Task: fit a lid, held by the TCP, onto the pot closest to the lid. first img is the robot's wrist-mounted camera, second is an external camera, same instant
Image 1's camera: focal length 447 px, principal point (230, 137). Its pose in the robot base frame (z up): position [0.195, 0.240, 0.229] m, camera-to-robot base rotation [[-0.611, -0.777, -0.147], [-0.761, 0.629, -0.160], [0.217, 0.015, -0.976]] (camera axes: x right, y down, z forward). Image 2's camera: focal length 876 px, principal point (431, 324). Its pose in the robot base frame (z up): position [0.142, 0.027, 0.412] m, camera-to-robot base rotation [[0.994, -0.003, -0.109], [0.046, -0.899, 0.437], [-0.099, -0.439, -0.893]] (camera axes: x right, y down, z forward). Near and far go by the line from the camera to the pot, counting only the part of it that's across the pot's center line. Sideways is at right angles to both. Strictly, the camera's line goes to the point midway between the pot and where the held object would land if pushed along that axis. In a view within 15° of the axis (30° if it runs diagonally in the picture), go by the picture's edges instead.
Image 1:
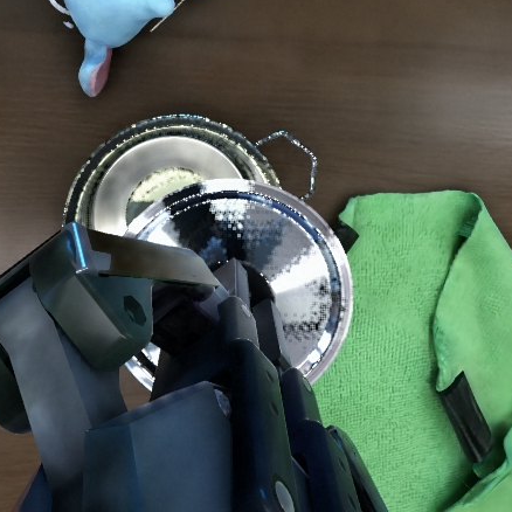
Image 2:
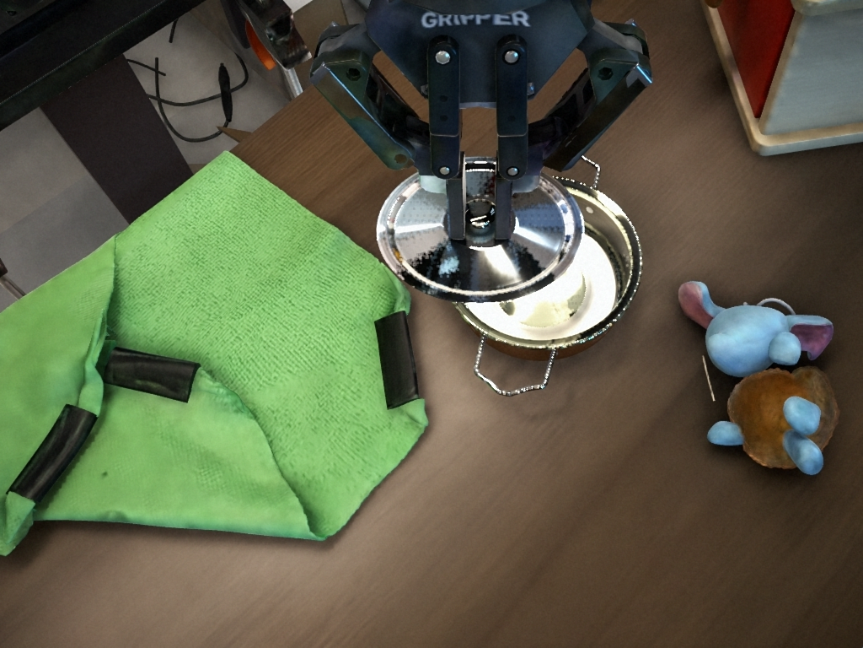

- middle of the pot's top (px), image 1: (180, 227)
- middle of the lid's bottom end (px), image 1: (229, 298)
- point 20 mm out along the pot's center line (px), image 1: (185, 237)
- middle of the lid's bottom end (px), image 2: (479, 227)
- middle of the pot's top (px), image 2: (540, 257)
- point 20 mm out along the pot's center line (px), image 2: (541, 236)
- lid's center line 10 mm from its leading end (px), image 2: (479, 212)
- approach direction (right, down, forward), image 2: [0.10, 0.44, 0.89]
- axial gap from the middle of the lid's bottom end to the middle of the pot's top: 25.0 mm
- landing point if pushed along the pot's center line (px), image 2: (482, 254)
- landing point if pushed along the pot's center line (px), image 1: (217, 278)
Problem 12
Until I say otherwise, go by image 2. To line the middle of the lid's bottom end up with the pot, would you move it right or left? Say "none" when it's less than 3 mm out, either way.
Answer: right
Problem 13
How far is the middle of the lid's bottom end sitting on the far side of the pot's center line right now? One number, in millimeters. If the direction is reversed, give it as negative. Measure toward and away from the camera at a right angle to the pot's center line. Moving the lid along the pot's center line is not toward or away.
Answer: 3.2
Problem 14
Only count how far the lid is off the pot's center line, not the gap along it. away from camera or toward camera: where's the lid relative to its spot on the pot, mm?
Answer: away from camera, 3.2 mm
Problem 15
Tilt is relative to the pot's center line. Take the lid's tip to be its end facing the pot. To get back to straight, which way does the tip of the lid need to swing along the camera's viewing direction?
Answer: Away from the camera
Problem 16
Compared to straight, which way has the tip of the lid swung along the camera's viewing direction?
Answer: Toward the camera
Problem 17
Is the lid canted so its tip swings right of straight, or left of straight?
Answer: Left
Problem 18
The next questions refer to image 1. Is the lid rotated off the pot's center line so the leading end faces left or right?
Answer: right
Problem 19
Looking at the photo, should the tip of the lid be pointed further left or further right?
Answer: It should be pointed further left.
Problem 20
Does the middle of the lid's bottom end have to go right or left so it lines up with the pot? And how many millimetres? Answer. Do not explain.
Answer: left, 3.1 mm
